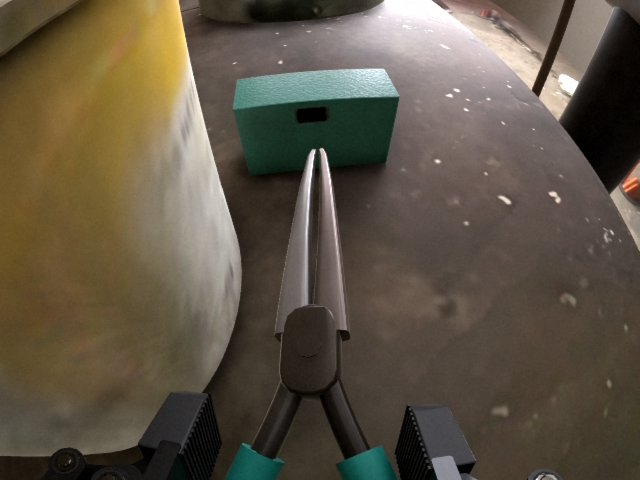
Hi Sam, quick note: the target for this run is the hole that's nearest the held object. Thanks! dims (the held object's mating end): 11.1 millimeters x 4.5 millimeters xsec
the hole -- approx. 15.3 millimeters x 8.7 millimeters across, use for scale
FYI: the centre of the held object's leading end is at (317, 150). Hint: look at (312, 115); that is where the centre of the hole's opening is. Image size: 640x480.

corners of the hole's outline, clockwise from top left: (296, 109), (327, 106), (327, 120), (297, 123)
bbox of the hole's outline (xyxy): [296, 106, 327, 123]
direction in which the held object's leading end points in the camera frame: [0.01, -0.77, 0.64]
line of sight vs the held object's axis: 34 deg
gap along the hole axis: 29.5 mm
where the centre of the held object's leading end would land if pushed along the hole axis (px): (310, 110)
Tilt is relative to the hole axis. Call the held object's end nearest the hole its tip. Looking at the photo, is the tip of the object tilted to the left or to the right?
To the right.
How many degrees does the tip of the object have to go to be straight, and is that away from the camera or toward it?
10°, toward the camera
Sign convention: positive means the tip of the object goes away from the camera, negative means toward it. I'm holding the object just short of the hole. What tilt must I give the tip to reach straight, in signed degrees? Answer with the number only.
-10
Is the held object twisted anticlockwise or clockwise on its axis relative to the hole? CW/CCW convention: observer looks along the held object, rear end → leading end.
anticlockwise
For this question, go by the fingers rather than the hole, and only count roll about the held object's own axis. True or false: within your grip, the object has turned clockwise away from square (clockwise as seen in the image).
False
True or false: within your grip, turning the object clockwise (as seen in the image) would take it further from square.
False
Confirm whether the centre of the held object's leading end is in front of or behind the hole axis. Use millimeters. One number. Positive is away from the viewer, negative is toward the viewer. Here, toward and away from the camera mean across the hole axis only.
-2.8
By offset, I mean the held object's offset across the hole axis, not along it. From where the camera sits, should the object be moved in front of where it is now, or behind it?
behind
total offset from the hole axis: 2.9 mm
